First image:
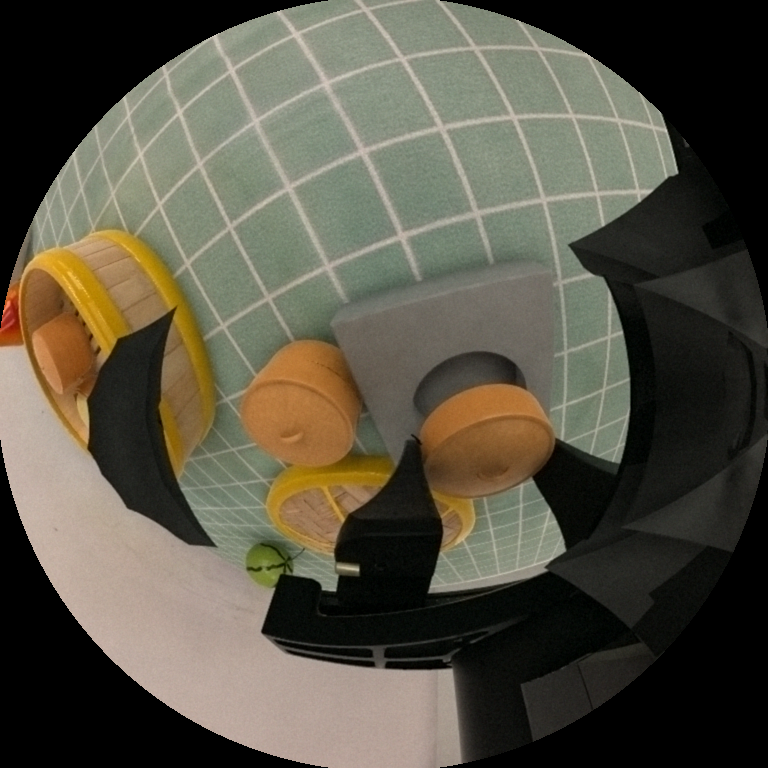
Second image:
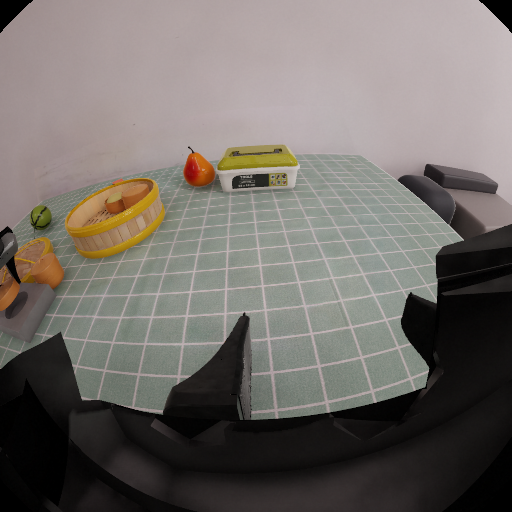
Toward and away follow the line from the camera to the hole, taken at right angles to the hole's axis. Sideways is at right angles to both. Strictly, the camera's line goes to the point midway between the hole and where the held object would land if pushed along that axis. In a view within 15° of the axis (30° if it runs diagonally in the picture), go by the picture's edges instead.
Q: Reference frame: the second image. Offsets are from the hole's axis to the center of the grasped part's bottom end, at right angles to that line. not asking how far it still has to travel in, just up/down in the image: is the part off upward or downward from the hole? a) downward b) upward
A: a
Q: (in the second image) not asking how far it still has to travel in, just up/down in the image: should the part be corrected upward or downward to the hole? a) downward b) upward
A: b
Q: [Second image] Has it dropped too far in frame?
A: Yes
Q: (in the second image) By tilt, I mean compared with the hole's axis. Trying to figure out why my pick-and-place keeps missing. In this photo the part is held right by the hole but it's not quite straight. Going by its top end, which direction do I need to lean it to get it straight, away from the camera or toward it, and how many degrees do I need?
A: Toward the camera, 3°
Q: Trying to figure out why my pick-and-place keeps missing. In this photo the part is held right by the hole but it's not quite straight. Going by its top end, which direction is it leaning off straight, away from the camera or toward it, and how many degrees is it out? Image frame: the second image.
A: Away from the camera, 3°
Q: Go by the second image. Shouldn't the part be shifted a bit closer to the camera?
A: Yes
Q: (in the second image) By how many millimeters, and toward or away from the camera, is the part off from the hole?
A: 3.3 mm away from the camera.
